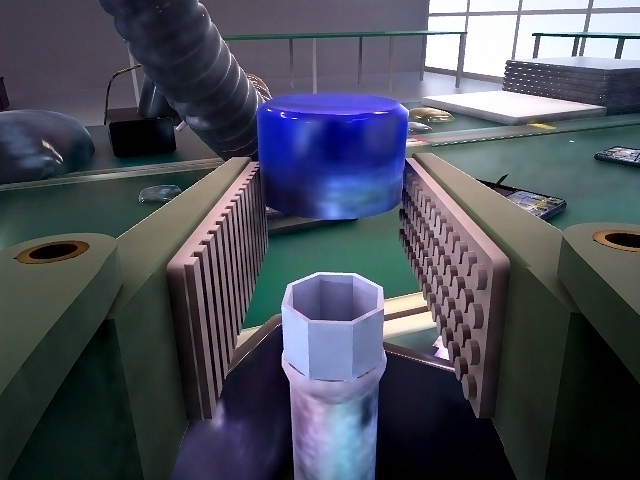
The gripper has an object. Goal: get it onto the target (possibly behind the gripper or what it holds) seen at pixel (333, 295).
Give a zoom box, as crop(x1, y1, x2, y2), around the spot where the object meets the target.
crop(160, 10, 510, 360)
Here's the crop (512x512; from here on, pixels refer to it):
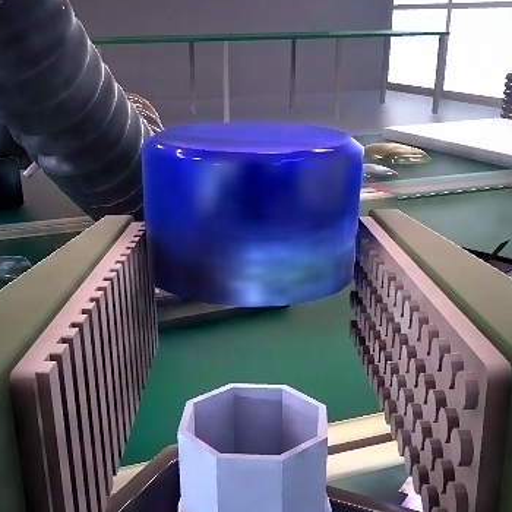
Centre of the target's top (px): (254, 418)
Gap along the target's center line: 29.8 mm
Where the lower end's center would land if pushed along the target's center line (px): (250, 423)

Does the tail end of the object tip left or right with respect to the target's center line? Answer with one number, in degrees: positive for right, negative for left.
1

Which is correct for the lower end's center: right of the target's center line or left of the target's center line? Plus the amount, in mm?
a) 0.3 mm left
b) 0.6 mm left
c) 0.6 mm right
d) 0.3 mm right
b

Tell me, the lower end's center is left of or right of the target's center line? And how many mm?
Left, 0.6 mm

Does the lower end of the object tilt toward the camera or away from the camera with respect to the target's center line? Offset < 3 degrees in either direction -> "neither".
neither

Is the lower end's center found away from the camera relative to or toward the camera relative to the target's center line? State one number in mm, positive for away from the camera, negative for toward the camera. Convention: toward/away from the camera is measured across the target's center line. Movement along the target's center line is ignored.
-1.8

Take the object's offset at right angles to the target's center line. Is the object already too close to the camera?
Yes
